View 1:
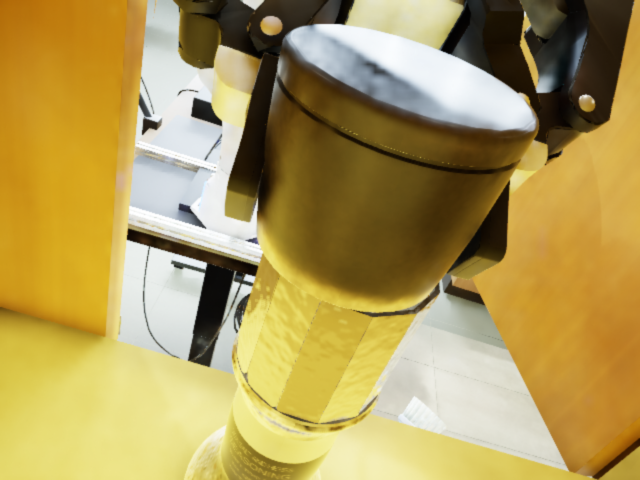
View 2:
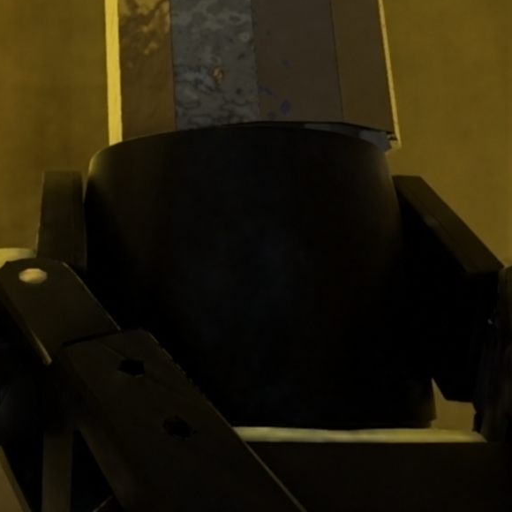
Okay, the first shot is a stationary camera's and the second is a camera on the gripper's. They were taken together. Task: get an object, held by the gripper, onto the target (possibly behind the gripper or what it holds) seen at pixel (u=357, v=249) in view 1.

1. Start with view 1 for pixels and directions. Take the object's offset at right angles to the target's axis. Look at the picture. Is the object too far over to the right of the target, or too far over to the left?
left

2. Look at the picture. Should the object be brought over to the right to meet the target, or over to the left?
right

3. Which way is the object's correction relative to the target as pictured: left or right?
Right

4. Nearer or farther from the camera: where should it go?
farther

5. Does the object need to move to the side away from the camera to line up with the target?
Yes
